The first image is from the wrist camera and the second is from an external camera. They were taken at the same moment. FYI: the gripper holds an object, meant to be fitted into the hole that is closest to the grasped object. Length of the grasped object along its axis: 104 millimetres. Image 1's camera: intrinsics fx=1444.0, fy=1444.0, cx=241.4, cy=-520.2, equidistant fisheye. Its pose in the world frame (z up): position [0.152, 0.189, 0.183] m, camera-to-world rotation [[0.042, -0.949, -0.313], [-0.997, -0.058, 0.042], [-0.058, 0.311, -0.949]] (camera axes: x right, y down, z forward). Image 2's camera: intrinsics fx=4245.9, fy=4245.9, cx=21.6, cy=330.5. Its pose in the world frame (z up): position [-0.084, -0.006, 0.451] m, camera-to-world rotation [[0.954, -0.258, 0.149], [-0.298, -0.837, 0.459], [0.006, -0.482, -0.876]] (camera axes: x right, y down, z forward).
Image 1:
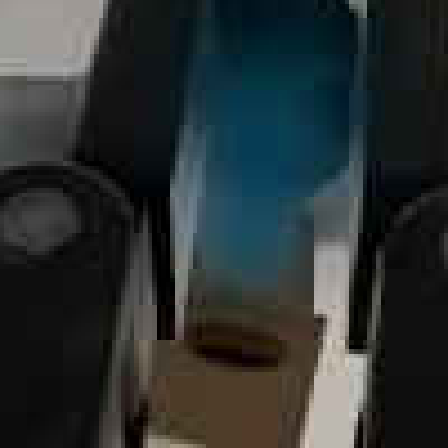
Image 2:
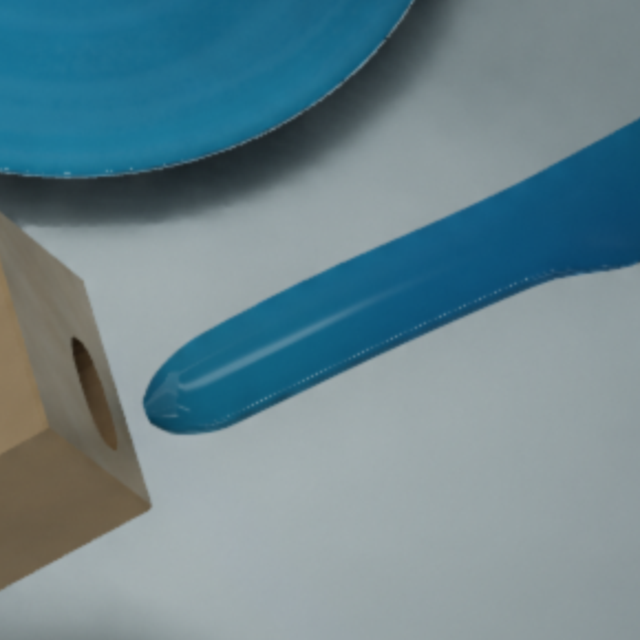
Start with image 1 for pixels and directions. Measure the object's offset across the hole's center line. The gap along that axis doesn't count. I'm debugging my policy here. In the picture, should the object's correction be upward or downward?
Downward

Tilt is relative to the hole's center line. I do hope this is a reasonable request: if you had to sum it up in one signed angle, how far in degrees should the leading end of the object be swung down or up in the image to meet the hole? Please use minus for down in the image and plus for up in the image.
+5°

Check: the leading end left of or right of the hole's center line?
right

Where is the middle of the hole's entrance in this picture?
[233, 345]

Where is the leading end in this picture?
[242, 283]

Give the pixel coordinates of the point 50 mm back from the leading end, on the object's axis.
[257, 165]

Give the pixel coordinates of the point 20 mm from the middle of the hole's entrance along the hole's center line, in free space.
[233, 325]

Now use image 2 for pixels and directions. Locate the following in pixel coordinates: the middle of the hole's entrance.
[94, 393]

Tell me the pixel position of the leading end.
[147, 412]

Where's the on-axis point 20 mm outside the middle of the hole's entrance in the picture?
[255, 304]

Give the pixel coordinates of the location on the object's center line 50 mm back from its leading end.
[572, 211]

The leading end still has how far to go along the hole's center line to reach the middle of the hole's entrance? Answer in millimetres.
1.8 mm

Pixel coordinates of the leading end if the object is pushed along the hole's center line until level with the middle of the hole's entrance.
[133, 420]

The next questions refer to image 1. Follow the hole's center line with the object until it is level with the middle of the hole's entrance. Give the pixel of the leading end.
[241, 285]

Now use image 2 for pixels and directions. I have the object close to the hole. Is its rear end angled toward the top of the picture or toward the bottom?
Bottom

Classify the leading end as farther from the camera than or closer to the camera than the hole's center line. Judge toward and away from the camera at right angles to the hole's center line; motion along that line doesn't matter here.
farther

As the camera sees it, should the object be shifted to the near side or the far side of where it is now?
the near side
